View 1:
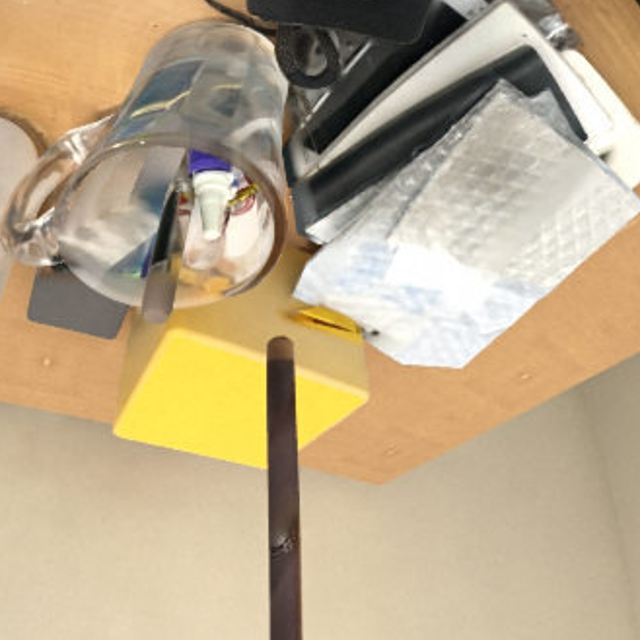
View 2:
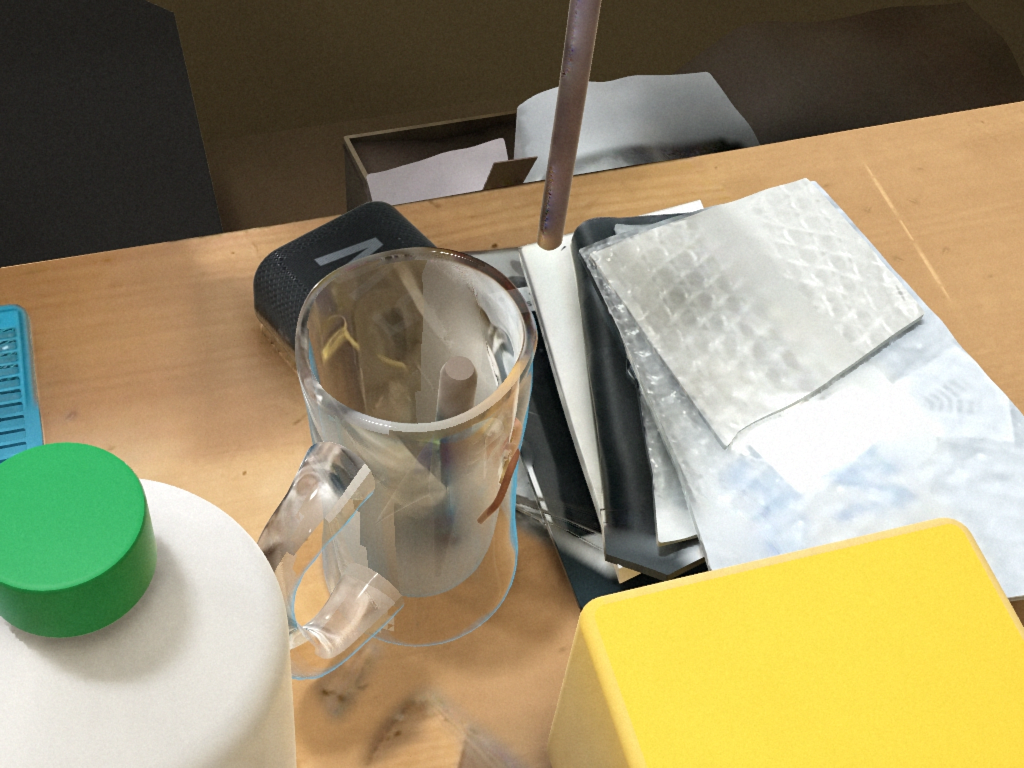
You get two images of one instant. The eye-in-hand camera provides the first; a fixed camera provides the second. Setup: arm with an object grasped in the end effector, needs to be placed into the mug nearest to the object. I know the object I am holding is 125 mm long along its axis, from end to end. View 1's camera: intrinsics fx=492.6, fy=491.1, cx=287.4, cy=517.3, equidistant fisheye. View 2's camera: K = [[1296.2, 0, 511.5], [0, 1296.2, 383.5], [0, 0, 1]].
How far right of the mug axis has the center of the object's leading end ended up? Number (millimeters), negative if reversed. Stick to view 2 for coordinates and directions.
36.1
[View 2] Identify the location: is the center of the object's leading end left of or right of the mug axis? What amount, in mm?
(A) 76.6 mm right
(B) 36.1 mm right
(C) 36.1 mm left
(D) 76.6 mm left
B
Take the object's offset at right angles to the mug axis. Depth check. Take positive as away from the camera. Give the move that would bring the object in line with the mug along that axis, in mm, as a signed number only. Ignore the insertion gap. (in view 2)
-13.5
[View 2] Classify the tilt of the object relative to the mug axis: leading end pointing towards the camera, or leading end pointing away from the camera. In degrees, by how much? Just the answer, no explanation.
1° away
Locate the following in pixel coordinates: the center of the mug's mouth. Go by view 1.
(167, 236)
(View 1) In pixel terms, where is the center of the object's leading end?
(280, 341)
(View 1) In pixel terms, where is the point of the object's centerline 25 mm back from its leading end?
(281, 413)
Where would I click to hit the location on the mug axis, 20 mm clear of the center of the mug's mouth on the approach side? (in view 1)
(158, 279)
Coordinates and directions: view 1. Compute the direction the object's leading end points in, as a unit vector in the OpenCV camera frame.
[-0.02, -0.95, 0.31]
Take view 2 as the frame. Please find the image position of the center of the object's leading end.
(548, 243)
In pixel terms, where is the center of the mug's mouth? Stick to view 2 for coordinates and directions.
(415, 334)
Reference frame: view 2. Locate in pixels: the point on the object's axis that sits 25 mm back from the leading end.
(558, 180)
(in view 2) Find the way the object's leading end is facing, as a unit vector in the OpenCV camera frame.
[-0.07, 0.58, 0.81]
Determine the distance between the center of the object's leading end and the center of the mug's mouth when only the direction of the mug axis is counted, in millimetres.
29.3
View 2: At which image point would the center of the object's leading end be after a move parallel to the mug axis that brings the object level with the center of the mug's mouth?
(539, 309)
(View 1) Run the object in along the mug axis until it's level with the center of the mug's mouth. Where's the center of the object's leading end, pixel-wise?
(278, 274)
